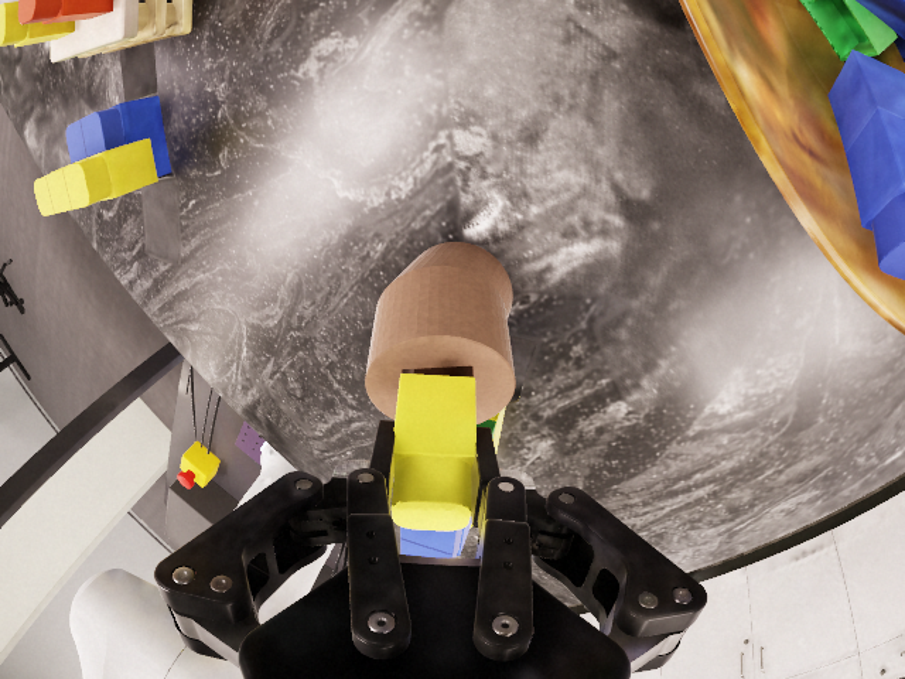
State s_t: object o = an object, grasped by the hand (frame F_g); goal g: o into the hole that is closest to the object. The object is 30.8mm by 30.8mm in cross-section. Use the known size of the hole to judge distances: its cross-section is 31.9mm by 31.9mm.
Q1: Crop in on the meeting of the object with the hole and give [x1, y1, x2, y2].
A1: [280, 270, 590, 580]
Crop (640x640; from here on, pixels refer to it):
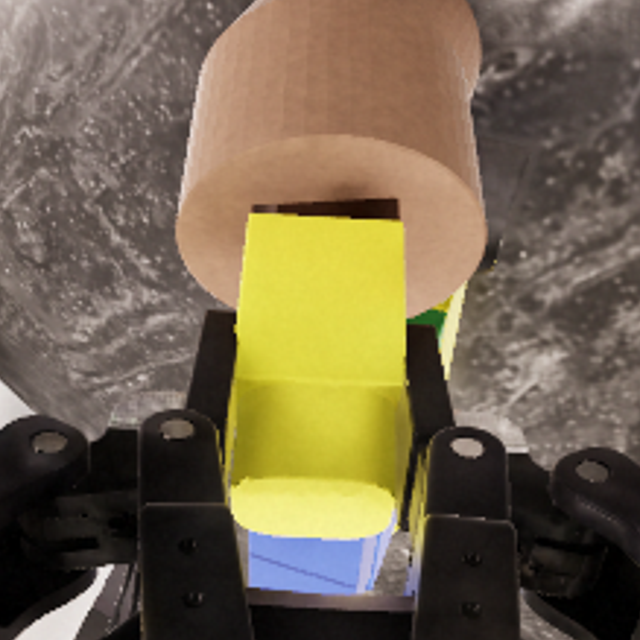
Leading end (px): [323, 263]
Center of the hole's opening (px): [331, 247]
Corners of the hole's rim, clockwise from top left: [251, 205], [398, 197], [403, 284], [271, 291]
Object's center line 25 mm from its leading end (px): [318, 365]
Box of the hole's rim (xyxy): [251, 197, 403, 291]
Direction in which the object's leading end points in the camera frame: [0.02, -0.72, 0.70]
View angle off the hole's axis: 51.6°
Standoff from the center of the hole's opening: 12 mm
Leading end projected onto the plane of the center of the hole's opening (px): [324, 217]
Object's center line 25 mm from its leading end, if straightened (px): [322, 364]
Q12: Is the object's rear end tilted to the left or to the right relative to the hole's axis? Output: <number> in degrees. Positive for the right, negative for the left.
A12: -1.5
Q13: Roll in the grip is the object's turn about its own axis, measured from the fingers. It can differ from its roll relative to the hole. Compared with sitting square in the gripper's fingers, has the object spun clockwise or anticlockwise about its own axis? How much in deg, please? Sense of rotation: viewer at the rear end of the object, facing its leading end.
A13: Anticlockwise, 2.3°
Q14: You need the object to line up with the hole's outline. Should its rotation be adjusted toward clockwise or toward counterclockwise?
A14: It should be adjusted toward counterclockwise.
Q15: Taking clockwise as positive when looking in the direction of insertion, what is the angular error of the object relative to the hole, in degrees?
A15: 7.8°
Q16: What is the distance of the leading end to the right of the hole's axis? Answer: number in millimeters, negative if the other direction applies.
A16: -2
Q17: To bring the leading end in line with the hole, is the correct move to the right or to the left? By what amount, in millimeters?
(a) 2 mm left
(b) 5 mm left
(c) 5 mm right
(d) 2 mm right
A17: d
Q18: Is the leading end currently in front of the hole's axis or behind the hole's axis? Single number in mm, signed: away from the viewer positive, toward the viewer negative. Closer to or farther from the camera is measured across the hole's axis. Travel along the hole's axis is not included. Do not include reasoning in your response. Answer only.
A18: -10
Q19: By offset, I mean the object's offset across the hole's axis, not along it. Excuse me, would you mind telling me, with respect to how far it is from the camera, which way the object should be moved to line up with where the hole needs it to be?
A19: Farther from the camera
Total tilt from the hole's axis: 1.6°
